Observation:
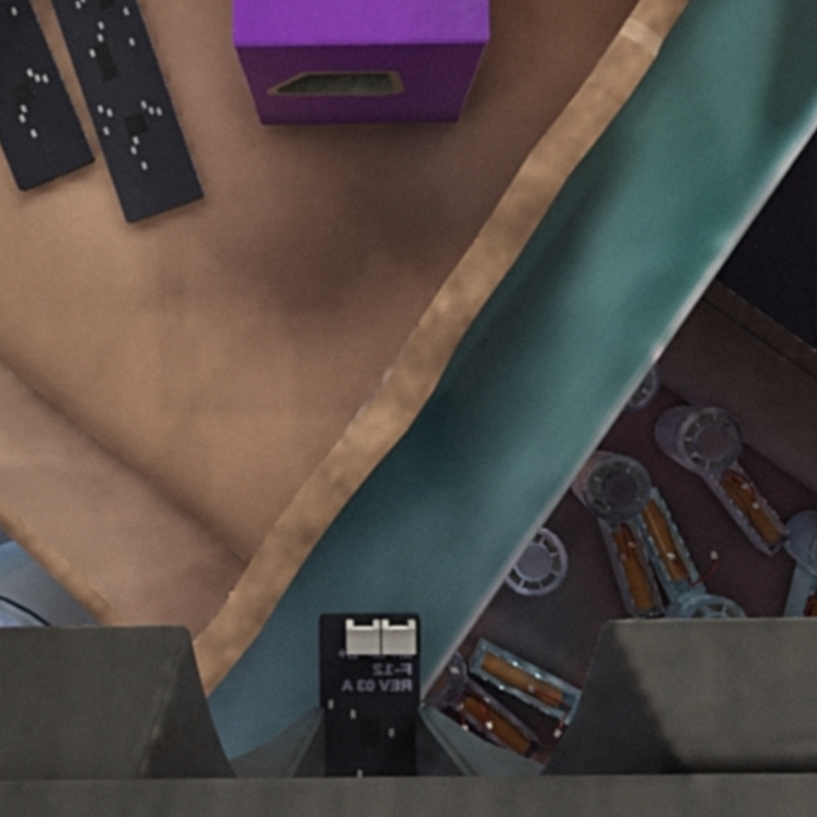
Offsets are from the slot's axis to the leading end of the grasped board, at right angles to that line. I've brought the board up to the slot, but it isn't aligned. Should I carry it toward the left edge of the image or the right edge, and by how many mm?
The left edge, 5.7 mm

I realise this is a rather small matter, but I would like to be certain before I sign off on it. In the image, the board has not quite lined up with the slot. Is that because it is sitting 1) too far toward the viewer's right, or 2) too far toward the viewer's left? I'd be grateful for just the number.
1

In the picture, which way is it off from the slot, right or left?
right

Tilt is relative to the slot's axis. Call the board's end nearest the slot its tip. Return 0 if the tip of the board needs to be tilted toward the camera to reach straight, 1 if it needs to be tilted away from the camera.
1

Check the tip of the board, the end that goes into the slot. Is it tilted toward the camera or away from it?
Toward the camera

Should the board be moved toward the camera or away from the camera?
away from the camera
